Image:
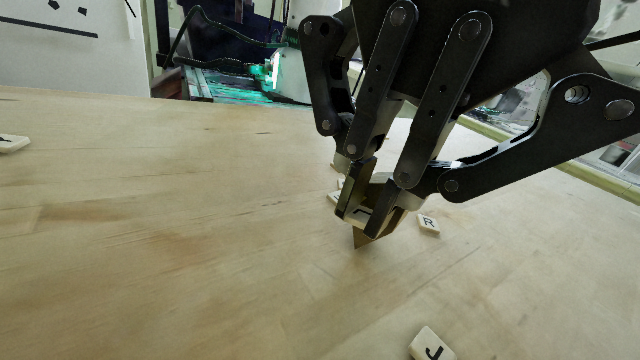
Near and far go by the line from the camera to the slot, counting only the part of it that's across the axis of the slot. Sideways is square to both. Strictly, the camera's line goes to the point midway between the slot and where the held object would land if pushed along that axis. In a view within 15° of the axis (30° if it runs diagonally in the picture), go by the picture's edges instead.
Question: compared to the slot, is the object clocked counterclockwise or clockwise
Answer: counterclockwise

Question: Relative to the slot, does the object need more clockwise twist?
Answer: Yes.

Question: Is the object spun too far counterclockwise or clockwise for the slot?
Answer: Counterclockwise

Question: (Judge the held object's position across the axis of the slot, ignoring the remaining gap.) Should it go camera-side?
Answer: Yes.

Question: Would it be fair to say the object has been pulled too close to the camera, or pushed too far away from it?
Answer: pushed

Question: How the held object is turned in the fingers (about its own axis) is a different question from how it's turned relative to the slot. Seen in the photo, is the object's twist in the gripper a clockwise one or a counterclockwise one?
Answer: It's a counterclockwise twist.

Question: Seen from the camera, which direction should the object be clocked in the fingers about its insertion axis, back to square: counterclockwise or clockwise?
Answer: clockwise
